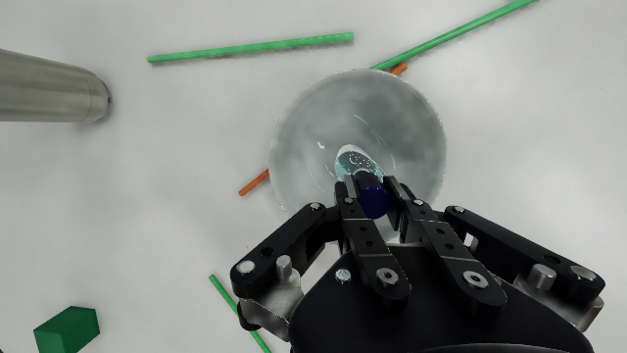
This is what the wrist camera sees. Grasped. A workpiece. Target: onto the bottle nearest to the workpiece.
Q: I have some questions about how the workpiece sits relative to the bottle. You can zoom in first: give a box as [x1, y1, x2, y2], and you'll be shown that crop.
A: [310, 140, 410, 240]
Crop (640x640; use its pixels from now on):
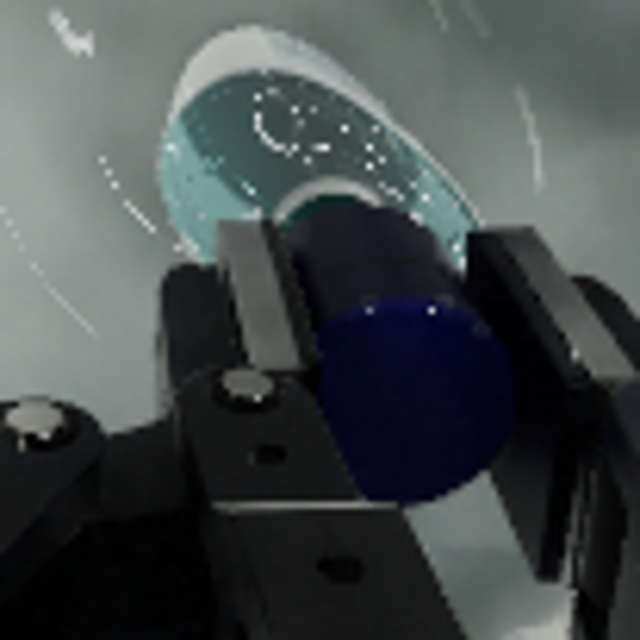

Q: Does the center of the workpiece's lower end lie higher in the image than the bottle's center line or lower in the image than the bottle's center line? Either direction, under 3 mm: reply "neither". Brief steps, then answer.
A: Leading end at (353, 295), bottle at (331, 238)
Gap along the axis ≈ 13.5 mm
Pushed straight on, it lands at (343, 269)
Its miss has a component of 31.6 px toward the bottom of the picture
Scale that way ≈ 7.74 px/mm
Offset = 31.6 / 7.74 = 4.1 mm
So: Lower

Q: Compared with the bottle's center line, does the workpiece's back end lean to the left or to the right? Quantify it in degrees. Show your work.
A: Leading end at (353, 295)
20 mm back along its center line: (386, 379)
If it were straight, that would be at (370, 341)
The difference has a component of 18.9 px to the right
At about 9.69 px/mm, that's 18.9 / 9.69 = 2.0 mm
Its back end leans asin(2.0 / 20) = 6° that way, so its leading end points to the left
So: 6° right

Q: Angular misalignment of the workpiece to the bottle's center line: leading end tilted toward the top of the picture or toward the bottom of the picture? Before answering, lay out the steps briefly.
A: Leading end at (353, 295)
20 mm back along its center line: (386, 379)
If it were straight, that would be at (370, 341)
The difference has a component of 39.1 px toward the bottom of the picture
At about 9.21 px/mm, that's 39.1 / 9.21 = 4.2 mm
Its back end leans asin(4.2 / 20) = 12° that way, so its leading end points toward the top of the picture
So: Up
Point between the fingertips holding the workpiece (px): (358, 306)
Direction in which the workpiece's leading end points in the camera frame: [0.03, -0.40, 0.92]
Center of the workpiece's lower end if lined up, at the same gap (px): (340, 261)
